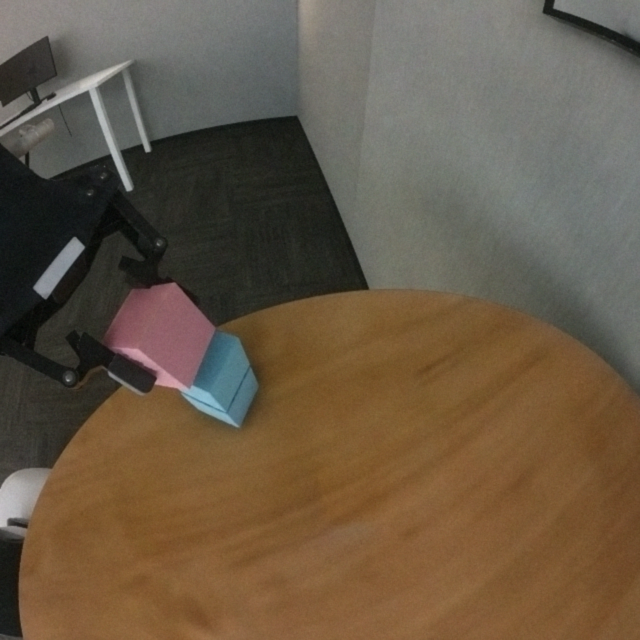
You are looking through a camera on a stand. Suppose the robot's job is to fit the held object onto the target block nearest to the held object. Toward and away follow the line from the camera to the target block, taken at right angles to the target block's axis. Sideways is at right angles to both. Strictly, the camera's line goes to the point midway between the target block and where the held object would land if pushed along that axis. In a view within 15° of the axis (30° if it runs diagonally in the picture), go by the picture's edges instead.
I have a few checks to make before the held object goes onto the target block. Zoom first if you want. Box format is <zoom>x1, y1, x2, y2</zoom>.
<zoom>120, 290, 280, 450</zoom>
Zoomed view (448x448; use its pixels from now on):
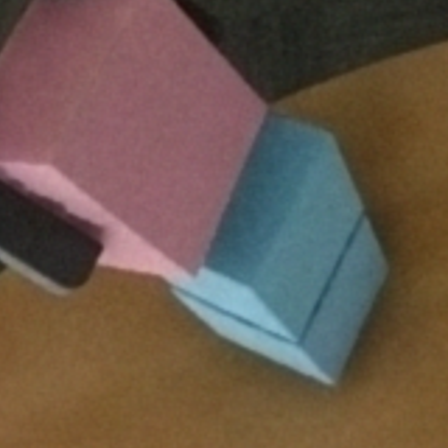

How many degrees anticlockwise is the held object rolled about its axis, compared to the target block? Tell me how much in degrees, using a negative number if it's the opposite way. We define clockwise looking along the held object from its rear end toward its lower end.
+9

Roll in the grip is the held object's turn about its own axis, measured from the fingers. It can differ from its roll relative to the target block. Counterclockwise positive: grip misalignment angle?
+8°

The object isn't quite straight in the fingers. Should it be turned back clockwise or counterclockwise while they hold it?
It should be turned back clockwise, 8 degrees.

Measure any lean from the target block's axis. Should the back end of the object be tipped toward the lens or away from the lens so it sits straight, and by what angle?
Toward the lens, 18°

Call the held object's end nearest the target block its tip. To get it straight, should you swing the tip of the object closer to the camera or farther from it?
farther

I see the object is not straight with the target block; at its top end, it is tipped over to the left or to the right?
It is tipped to the left.

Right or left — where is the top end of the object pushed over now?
It is pushed over to the left.

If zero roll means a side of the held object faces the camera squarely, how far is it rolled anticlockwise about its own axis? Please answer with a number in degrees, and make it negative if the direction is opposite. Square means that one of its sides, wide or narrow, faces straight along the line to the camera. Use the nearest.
+24

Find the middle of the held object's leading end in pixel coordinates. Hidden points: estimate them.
[167, 186]

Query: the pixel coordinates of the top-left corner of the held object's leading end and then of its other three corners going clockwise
[145, 108], [270, 106], [197, 282], [73, 260]

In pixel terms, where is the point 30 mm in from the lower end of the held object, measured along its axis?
[39, 70]

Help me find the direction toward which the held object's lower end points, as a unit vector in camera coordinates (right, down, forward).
[0.31, 0.59, 0.74]

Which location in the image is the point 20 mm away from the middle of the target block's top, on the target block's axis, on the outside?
[173, 114]

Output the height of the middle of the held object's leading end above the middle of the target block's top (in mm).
7 mm

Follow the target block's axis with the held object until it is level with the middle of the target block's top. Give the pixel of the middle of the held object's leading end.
[182, 205]

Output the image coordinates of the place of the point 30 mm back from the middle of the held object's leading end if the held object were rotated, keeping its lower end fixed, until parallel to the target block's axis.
[87, 82]
